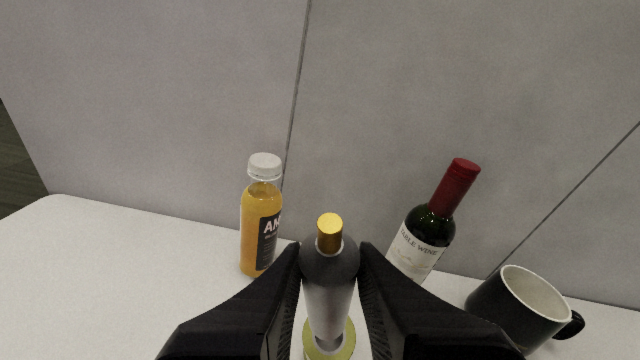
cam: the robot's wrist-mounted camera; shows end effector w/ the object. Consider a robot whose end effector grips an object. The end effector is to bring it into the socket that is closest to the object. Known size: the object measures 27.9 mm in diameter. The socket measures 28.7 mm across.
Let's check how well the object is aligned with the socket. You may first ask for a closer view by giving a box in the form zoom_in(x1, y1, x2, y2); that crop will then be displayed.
zoom_in(280, 200, 440, 360)
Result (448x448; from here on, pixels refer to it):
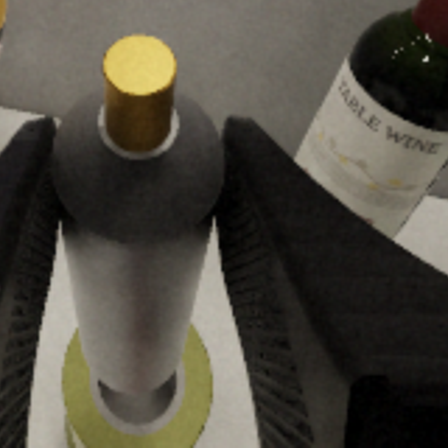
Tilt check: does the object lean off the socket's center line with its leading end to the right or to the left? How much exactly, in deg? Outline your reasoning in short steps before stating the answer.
Leading end at [132, 332]
50 mm back along its center line: [134, 264]
If it were straight, that would be at [137, 265]
The difference has a component of 2.9 px to the left
At about 4.69 px/mm, that's 2.9 / 4.69 = 0.6 mm
Its rear end leans asin(0.6 / 50) = 1° that way, so its leading end points to the right
=> 1° right
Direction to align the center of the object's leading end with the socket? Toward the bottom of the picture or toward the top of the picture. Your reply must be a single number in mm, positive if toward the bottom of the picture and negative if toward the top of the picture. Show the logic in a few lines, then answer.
Leading end at [132, 332], socket at [137, 376]
Gap along the axis ≈ 80.8 mm
Pushed straight in, it lands at [127, 398]
Its miss has a component of 21.9 px toward the bottom of the picture
Scale that way ≈ 3.31 px/mm
Offset = 21.9 / 3.31 = 6.6 mm
=> -6.6
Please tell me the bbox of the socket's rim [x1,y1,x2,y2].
[97, 331, 176, 424]
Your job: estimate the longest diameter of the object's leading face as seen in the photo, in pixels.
118
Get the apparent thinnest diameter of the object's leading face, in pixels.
104
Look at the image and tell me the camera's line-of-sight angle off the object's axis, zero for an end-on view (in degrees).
14
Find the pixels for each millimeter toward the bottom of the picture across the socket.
3.2
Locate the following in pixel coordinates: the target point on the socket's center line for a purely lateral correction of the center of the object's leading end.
[144, 305]
